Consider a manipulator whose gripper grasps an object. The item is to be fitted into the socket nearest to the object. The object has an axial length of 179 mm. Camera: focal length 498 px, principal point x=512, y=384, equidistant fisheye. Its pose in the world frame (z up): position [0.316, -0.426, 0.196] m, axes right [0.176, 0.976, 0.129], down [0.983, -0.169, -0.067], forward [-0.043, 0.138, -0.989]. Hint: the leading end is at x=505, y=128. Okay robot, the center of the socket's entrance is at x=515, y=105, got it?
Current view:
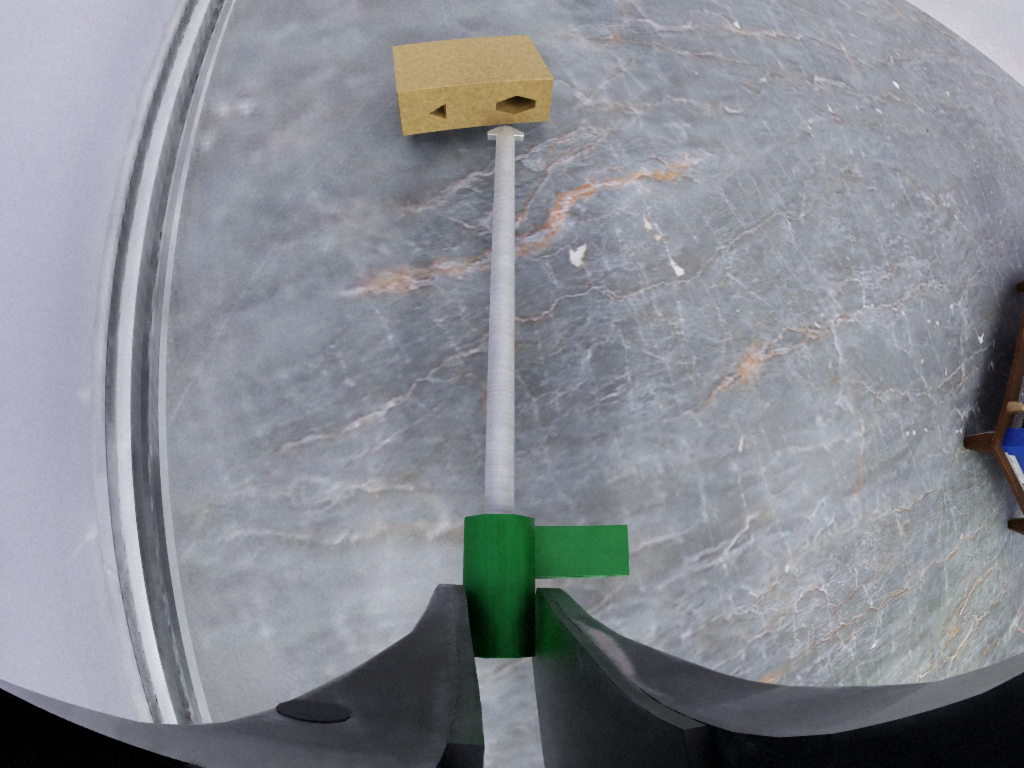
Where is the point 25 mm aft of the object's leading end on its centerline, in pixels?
x=504, y=167

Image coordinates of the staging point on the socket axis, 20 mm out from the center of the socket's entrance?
x=527, y=133

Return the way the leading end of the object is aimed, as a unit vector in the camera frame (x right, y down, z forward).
[0.00, -0.90, 0.44]

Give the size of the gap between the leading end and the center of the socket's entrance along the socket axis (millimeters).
3

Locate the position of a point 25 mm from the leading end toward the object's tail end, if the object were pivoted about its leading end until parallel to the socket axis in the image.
x=519, y=166

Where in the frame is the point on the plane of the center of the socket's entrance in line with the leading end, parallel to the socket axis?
x=504, y=124

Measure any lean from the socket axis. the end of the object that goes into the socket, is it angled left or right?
right

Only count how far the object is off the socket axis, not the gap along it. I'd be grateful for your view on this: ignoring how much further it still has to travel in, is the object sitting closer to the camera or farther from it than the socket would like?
farther

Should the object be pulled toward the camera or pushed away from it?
pulled

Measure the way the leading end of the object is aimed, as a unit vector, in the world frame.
[-0.90, 0.22, -0.37]

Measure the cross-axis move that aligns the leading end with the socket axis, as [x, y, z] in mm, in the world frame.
[-3.5, 4.3, 8.5]

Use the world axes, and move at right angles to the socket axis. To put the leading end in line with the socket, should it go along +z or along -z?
+z

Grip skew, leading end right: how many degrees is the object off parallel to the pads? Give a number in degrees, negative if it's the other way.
-1

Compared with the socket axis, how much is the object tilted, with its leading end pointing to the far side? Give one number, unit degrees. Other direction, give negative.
5
